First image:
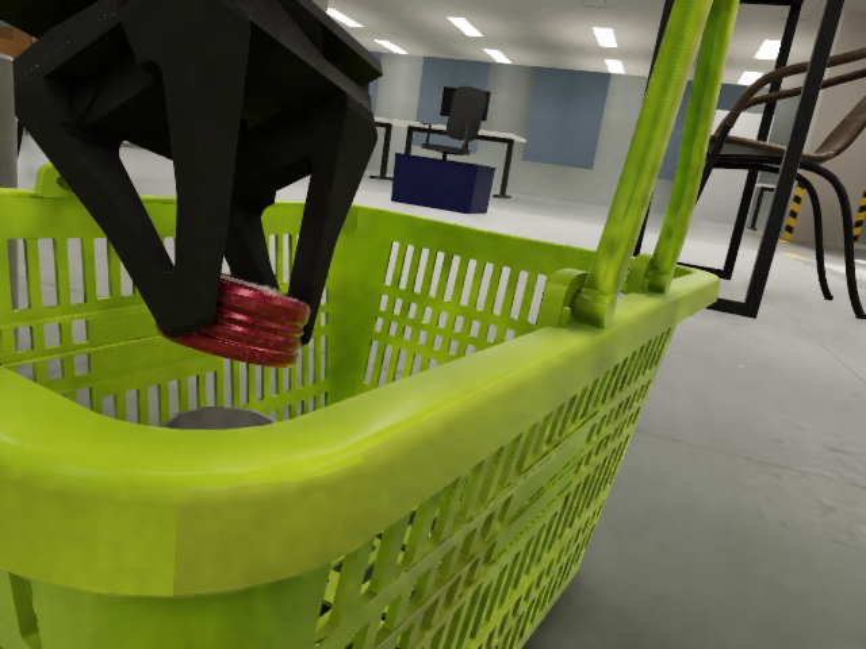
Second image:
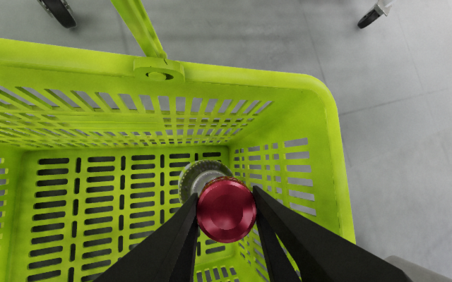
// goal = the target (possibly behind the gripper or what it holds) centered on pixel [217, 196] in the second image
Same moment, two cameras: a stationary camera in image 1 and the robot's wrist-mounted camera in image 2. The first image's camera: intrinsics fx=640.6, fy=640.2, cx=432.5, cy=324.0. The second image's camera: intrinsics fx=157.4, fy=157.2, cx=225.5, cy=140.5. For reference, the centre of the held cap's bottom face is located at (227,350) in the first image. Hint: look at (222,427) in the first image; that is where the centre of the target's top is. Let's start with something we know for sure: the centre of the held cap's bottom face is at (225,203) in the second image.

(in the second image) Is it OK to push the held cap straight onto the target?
Not yet. Swing the held cap's tail end 15° right, pivoting on its leading end. Then slide it straight on.
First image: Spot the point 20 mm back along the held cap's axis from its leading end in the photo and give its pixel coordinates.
(246,281)
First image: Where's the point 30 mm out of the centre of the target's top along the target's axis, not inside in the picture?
(229,327)
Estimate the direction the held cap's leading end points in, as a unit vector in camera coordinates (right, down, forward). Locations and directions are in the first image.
[-0.27, 0.96, 0.01]
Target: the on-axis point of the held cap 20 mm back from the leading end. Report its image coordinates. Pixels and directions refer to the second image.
(226,211)
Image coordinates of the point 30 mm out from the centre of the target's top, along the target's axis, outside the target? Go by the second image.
(228,204)
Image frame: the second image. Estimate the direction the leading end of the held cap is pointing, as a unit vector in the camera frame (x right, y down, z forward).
[-0.04, 0.12, 0.99]
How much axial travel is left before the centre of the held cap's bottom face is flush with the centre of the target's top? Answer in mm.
23.3 mm
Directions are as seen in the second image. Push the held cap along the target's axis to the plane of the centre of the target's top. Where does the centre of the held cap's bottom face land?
(217,196)
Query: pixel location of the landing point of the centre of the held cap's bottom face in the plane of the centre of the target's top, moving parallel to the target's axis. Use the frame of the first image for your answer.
(221,427)
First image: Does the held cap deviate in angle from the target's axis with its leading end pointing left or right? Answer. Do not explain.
Left
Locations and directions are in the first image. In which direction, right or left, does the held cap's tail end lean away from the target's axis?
Right
